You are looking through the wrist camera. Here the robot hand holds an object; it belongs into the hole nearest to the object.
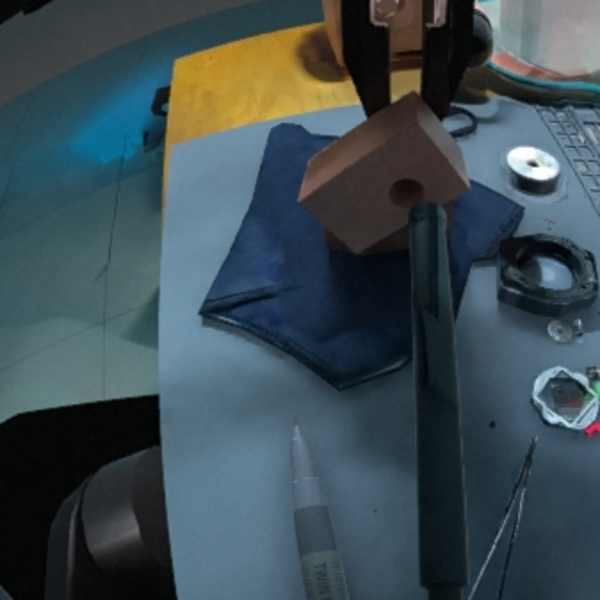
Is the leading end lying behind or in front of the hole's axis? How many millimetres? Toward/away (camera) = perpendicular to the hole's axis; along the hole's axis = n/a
3.2 mm in front
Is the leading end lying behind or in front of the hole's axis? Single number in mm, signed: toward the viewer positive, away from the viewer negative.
3.2
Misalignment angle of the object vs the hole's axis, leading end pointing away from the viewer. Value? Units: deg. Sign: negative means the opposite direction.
-8
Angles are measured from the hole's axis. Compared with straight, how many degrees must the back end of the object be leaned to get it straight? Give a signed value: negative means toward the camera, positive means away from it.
-8°
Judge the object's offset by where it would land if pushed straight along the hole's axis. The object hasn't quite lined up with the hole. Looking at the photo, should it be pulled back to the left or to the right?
It should be pulled back to the left.
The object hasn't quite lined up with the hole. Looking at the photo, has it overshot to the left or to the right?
It has overshot to the right.
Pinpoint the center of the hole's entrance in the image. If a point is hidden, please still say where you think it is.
(407, 193)
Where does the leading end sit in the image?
(426, 213)
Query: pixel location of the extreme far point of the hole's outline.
(408, 208)
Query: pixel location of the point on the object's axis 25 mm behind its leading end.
(430, 272)
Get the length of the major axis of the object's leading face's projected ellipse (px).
38
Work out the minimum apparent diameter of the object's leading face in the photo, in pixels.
27
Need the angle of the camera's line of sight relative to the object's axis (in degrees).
40
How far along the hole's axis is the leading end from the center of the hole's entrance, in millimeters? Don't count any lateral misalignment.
18.4 mm
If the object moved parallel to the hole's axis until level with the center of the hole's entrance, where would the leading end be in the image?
(423, 184)
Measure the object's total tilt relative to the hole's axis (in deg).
8
